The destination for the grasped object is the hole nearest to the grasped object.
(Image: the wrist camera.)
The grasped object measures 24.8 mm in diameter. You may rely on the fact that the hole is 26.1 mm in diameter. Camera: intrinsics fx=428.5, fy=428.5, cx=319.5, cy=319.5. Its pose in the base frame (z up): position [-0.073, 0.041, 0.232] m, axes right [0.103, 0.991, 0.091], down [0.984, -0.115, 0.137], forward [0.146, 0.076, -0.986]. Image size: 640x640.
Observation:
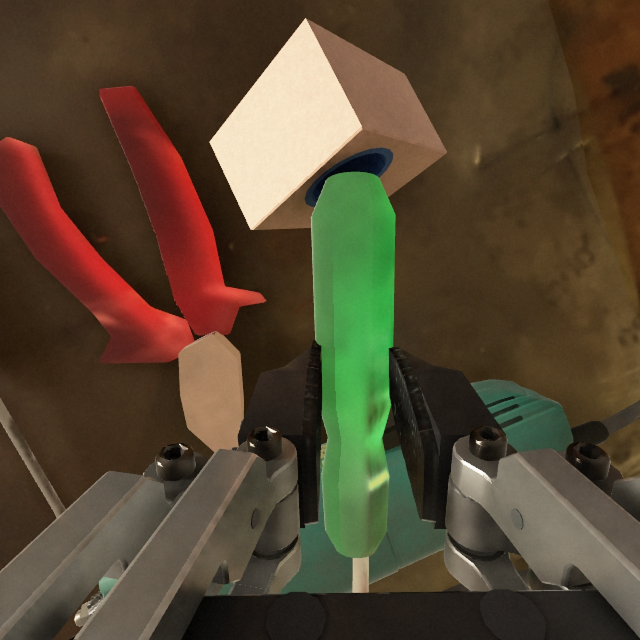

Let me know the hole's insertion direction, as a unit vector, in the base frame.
[-0.91, -0.31, -0.27]
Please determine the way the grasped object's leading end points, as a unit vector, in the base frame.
[-0.99, 0.11, -0.13]
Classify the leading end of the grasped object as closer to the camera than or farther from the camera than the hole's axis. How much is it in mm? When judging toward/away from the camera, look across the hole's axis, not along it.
closer, 9 mm
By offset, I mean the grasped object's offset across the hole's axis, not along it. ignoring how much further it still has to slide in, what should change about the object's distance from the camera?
make it farther
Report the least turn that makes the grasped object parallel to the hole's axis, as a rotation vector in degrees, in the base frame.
[-4, -9, 24]
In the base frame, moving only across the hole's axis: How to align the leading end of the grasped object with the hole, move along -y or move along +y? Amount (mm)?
+y, 2 mm
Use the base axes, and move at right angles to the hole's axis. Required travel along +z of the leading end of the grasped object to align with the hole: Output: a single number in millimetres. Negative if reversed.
-9
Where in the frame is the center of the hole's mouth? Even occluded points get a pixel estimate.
(348, 179)
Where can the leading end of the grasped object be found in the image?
(352, 180)
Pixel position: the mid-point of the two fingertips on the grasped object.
(353, 355)
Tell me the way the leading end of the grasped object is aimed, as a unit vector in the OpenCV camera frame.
[-0.01, -1.00, 0.00]
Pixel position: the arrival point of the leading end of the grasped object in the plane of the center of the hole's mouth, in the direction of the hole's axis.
(346, 168)
